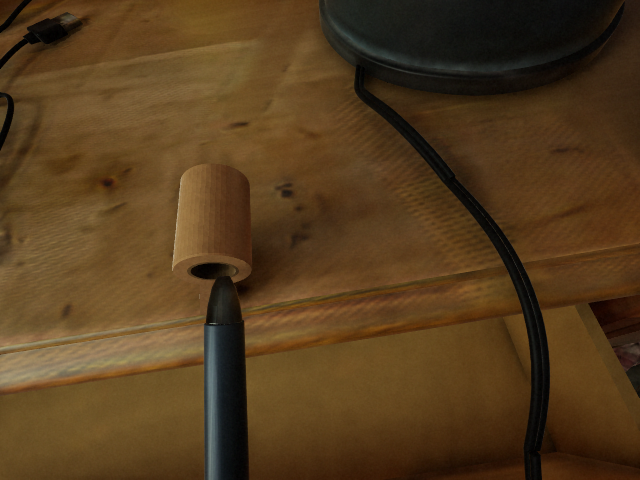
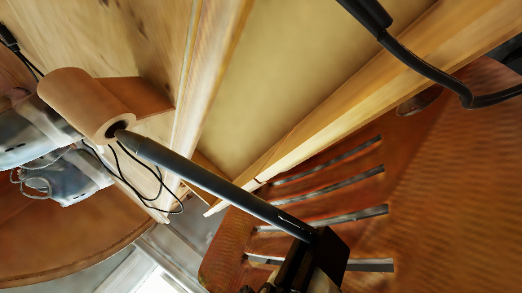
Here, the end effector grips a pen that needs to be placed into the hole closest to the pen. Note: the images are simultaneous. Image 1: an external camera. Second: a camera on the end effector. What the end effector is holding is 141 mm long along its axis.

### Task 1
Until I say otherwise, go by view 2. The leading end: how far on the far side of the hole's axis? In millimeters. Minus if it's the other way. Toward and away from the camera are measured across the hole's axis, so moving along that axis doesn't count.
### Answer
-4

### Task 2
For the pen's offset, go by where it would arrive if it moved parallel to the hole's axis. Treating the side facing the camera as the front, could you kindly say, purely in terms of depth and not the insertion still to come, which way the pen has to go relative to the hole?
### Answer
Toward the back

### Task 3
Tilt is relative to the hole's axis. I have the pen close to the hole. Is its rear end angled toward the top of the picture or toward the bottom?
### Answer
Top

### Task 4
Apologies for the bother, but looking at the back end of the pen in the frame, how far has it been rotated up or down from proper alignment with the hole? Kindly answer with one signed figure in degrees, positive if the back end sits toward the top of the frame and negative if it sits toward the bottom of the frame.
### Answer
+14°

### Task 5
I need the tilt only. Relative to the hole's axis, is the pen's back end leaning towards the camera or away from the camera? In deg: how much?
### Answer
7° away

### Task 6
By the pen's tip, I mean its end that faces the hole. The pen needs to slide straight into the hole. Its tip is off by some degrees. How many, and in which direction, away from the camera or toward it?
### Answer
7 degrees, toward the camera.
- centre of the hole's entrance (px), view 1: (213, 271)
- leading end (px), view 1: (223, 275)
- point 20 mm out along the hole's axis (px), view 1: (211, 345)
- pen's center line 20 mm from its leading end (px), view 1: (224, 353)
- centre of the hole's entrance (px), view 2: (116, 129)
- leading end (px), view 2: (115, 131)
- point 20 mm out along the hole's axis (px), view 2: (149, 157)
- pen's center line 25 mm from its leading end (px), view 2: (167, 159)
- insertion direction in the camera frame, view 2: [-0.74, -0.67, -0.06]
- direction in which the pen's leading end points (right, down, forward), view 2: [-0.81, -0.52, -0.26]
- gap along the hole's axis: 2 mm
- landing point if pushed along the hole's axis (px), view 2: (111, 128)
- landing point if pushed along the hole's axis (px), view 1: (223, 267)
